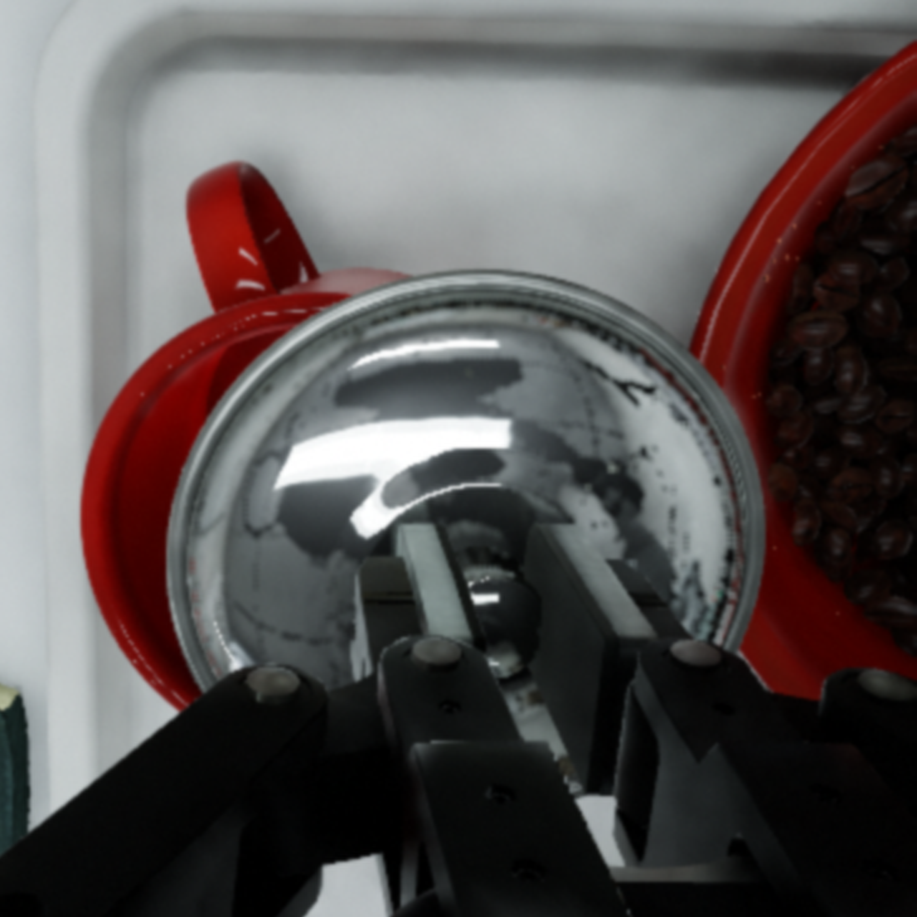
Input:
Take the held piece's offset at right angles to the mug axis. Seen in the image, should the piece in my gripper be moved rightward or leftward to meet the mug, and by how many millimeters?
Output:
Leftward, 24 mm

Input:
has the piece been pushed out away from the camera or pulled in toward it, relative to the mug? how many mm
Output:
pulled in toward the camera, 8 mm

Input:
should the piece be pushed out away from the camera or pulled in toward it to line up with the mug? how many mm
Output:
pushed out away from the camera, 8 mm

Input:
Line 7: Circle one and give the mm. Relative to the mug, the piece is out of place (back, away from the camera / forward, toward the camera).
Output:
Forward, toward the camera, 8 mm

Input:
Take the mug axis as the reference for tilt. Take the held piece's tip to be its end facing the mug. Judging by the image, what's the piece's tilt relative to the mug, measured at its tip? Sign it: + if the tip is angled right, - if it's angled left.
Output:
-11°

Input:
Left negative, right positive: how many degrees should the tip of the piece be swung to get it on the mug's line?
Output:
11°
